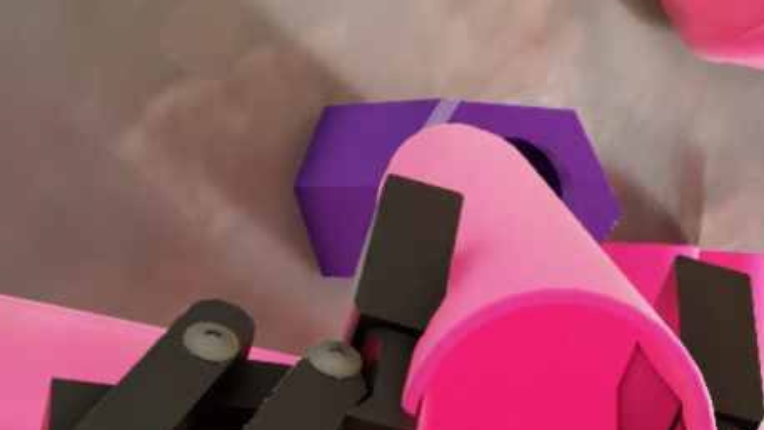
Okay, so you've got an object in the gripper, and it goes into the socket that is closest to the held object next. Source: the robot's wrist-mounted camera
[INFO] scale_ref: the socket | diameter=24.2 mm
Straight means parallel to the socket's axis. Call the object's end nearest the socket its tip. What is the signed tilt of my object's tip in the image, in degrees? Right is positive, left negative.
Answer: 4°

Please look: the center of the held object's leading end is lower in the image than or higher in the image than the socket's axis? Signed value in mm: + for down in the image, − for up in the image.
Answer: -4

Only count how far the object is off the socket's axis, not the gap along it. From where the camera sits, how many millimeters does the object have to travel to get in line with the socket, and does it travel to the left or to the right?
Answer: 13 mm, to the right

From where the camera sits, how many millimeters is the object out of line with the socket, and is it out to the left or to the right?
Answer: 13 mm, to the left
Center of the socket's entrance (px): (510, 204)
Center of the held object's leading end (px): (451, 190)
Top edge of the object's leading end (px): (451, 122)
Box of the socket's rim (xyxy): [443, 137, 577, 271]
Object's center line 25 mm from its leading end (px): (459, 210)
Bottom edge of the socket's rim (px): (510, 272)
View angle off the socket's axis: 9°
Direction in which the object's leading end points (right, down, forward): [-0.04, -0.11, 0.99]

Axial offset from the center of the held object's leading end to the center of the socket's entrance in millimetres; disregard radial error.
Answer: Hard to tell when looking along the axis: about 0 to 30 mm. A side view would settle it.
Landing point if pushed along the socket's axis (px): (436, 182)
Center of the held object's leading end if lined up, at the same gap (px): (530, 214)
